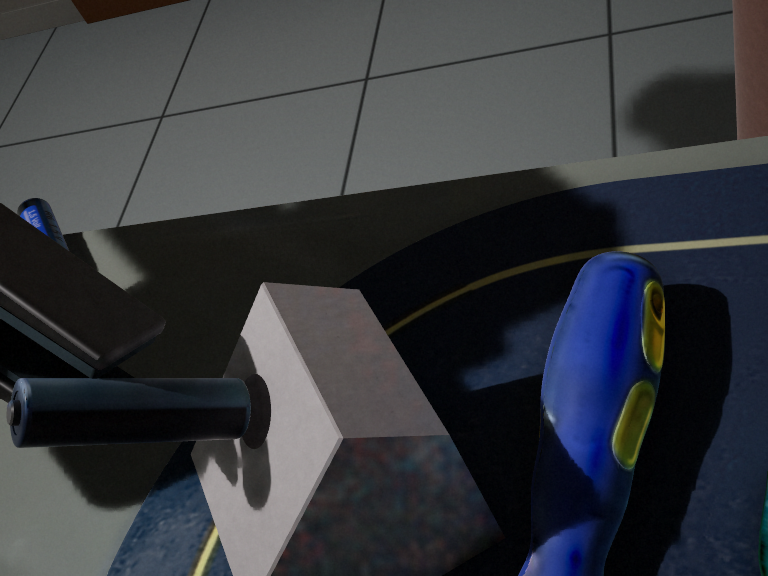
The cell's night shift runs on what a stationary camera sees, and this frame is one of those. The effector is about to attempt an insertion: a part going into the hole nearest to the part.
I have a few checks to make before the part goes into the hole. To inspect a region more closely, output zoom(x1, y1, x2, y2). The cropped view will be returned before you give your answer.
zoom(0, 210, 350, 560)
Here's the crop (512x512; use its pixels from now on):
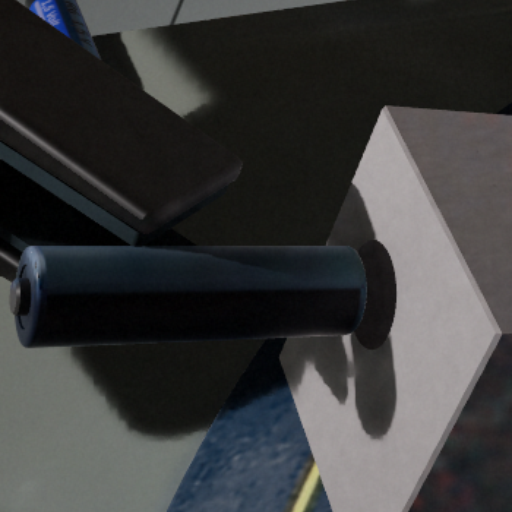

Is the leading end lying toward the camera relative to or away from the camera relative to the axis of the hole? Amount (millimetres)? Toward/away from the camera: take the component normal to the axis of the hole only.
2.1 mm away

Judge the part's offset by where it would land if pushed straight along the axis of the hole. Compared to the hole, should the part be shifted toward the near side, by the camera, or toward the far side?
Toward the near side, 2.1 mm.

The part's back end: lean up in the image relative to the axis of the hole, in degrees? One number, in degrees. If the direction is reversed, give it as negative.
-1
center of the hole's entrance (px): [371, 294]
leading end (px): [349, 290]
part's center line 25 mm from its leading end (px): [195, 293]
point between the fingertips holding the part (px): [176, 249]
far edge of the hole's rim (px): [348, 294]
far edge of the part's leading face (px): [331, 290]
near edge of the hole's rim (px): [396, 294]
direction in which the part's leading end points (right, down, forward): [0.82, 0.06, 0.56]
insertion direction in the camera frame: [0.83, 0.07, 0.56]
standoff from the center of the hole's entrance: 2.8 mm
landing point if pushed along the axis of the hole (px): [365, 289]
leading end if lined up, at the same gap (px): [355, 294]
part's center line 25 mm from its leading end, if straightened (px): [195, 291]
